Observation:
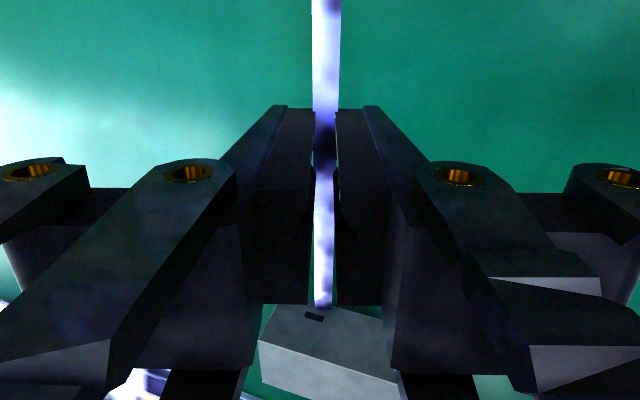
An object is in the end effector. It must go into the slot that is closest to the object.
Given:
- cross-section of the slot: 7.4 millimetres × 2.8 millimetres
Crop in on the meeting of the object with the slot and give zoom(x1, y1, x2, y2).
zoom(280, 240, 380, 340)
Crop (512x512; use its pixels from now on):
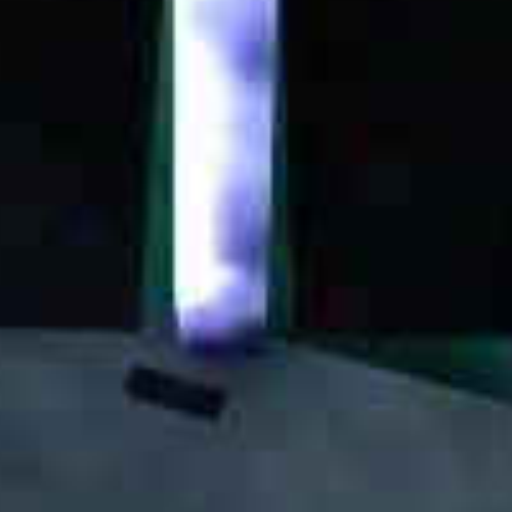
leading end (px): (221,347)
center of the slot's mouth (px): (175,393)
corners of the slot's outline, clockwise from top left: (135,364), (228,392), (216,422), (122,394)
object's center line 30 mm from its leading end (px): (224,62)
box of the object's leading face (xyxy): [177, 335, 265, 359]
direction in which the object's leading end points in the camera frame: [0.00, 0.80, 0.59]
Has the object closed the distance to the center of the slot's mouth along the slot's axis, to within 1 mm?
yes
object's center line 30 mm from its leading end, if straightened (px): (235,63)
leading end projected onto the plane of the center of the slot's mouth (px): (221,352)
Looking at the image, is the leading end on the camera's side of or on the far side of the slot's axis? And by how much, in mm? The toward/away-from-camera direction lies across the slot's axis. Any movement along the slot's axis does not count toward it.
far side, 3.8 mm
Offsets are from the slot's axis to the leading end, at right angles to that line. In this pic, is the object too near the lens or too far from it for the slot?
Too far
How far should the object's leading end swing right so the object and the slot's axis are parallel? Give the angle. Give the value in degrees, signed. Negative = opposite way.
-1
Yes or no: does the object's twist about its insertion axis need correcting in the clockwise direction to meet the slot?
Yes
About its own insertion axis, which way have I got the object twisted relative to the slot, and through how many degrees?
Counterclockwise, through 16 degrees.
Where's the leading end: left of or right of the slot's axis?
right
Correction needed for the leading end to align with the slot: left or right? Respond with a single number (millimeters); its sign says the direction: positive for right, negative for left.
-3.4
